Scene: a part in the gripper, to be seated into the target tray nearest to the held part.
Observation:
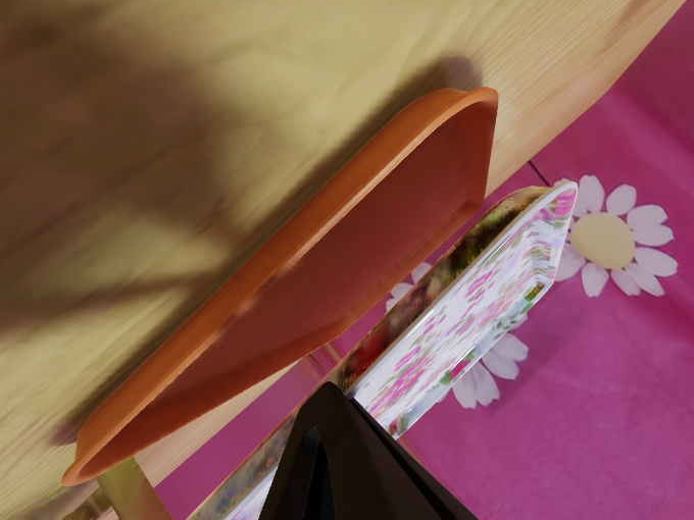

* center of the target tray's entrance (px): (372, 282)
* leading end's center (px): (428, 358)
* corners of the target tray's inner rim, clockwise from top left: (39, 508), (497, 69), (481, 208), (341, 334)
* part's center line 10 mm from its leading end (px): (438, 369)
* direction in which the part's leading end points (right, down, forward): [-0.62, -0.63, 0.46]
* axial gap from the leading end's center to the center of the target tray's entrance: 65 mm
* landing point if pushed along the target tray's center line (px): (368, 285)
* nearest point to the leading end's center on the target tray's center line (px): (432, 354)
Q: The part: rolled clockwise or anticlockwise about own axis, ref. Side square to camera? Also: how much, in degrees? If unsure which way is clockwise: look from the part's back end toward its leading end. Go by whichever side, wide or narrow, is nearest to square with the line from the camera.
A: anticlockwise, 14°
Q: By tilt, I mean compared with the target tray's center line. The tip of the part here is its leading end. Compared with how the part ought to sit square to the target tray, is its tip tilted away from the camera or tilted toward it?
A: Away from the camera
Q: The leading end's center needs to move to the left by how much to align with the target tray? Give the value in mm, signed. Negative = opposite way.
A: -4
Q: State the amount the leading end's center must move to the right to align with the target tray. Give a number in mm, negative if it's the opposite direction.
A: 4
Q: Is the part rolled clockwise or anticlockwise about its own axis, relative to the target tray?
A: clockwise
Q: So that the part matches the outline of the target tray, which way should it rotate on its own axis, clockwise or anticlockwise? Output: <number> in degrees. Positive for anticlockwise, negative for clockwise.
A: 2
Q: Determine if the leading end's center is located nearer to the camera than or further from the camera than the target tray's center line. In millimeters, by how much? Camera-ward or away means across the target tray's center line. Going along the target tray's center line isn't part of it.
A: Hard to tell from this view: probably between 6 mm nearer and 16 mm further. A closer look or another angle would help.
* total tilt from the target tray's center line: 15°
